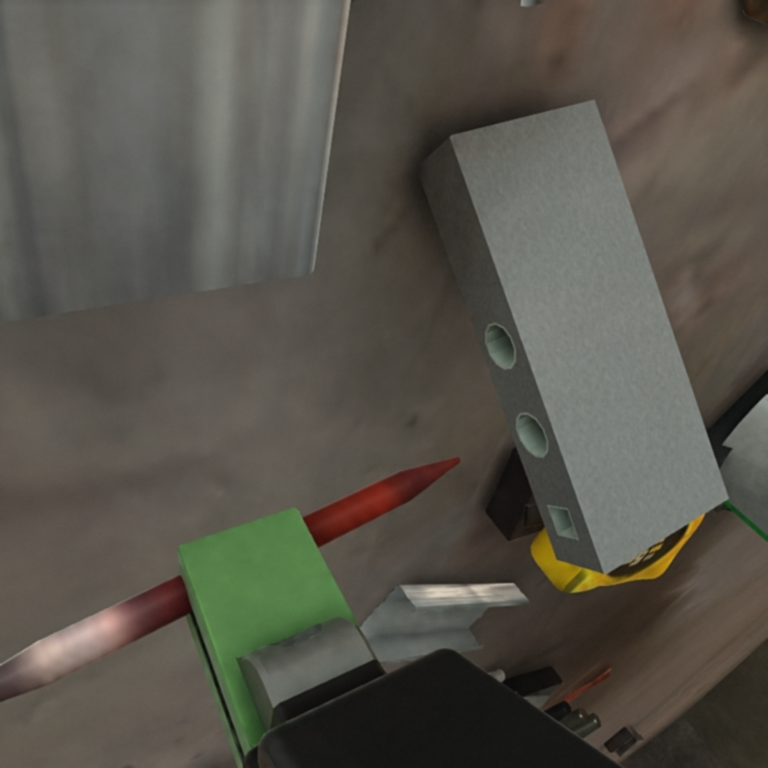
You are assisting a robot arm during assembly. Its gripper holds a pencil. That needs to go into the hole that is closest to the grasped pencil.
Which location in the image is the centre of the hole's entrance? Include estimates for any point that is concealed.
(531, 435)
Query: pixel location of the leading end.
(459, 458)
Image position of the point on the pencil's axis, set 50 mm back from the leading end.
(280, 546)
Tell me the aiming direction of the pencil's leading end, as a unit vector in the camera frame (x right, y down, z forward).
[0.78, -0.29, 0.55]
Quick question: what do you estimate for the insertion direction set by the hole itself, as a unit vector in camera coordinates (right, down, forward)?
[0.86, -0.35, 0.37]
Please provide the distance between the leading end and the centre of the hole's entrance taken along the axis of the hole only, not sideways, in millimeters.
20 mm
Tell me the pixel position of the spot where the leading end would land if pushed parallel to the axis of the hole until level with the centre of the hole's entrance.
(522, 429)
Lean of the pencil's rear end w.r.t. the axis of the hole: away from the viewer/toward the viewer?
Toward
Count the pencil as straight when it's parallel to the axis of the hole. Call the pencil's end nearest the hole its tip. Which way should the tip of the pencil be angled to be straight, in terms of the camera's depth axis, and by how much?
Toward the camera, 12°
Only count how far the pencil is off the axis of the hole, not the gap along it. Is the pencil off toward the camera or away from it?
away
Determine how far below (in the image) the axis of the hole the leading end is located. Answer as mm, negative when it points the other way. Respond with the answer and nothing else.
-2
